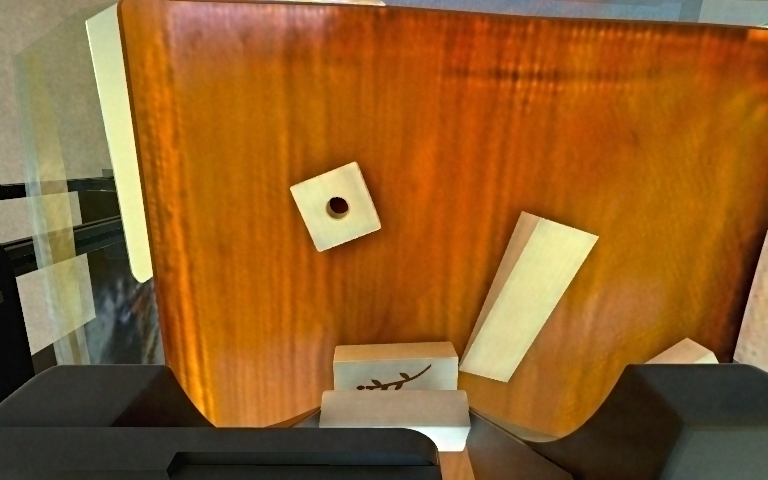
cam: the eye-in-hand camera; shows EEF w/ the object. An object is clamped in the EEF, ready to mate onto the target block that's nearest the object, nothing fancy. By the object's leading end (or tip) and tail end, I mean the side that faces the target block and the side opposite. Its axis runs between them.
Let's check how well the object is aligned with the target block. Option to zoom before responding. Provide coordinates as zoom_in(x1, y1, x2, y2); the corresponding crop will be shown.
zoom_in(280, 240, 520, 480)
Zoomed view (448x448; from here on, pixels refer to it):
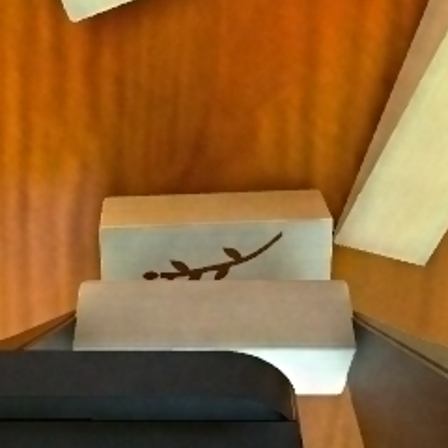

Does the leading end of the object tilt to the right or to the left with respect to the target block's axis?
right

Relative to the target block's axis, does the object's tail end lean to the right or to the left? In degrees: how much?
left, 6.0°

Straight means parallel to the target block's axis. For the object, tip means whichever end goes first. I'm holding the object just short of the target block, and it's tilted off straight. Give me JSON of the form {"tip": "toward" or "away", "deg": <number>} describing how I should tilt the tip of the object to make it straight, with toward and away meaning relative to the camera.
{"tip": "away", "deg": 26.5}

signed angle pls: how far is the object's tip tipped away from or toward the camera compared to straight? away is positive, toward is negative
-26.5°

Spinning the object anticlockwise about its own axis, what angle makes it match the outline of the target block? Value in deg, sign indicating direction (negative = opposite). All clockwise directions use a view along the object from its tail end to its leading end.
-1.3
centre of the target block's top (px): (217, 272)
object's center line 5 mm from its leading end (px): (213, 327)
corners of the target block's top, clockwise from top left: (97, 226), (334, 217), (330, 315), (102, 326)
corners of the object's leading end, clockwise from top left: (79, 278), (348, 277), (333, 330), (95, 331)
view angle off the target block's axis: 37.4°
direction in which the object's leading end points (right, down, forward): [0.01, -0.65, 0.76]
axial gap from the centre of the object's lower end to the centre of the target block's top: 12.3 mm
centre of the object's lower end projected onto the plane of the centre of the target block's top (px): (209, 273)
